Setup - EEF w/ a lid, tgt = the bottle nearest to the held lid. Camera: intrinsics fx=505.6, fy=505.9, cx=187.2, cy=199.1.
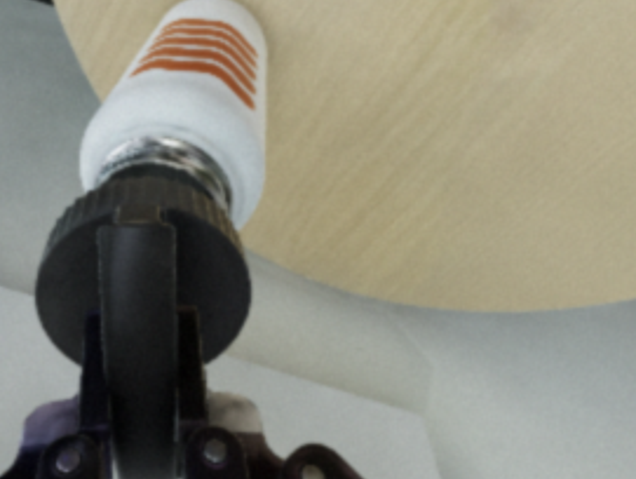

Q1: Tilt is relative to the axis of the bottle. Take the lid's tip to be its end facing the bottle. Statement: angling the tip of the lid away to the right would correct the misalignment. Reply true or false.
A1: true
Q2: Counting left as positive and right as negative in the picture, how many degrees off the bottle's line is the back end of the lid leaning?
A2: -9°
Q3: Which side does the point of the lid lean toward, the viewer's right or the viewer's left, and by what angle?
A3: The viewer's left, 9°
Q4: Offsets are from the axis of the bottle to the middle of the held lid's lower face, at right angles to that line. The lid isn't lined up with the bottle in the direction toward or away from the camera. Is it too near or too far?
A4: Too near
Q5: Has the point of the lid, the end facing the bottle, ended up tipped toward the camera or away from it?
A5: Away from it
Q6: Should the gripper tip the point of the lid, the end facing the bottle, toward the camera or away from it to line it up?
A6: Toward the camera
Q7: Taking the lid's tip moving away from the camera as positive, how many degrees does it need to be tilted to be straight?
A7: -10°
